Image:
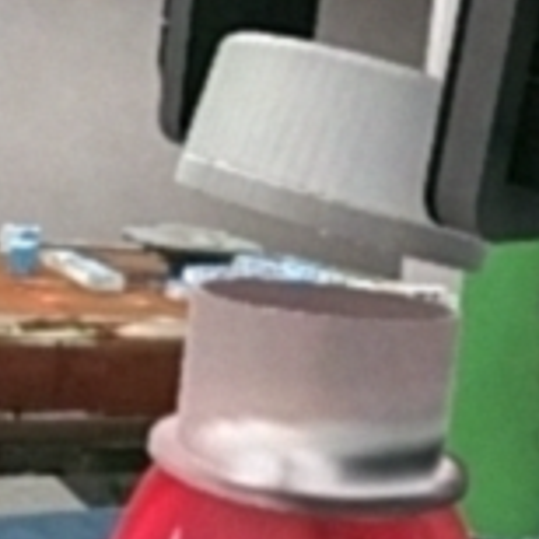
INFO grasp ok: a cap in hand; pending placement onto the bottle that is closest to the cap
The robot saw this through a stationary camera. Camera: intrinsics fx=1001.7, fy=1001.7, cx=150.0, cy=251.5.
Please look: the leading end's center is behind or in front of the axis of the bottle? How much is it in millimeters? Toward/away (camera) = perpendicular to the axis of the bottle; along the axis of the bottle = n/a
Unclear from this view: somewhere between 10.0 mm in front and 5.0 mm behind. I'd look again from closer, or from another side.

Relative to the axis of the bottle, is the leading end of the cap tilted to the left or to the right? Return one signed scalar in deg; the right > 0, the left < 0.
-11

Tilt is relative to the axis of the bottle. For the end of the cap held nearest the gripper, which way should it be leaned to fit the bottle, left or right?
left
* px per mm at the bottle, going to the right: 7.9
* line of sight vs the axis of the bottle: 83 degrees
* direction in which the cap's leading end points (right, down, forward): [-0.29, 0.95, 0.12]

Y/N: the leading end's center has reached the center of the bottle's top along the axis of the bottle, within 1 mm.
no
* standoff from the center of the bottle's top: 8.9 mm
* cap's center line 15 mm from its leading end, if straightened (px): [337, 108]
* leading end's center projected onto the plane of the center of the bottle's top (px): [317, 293]
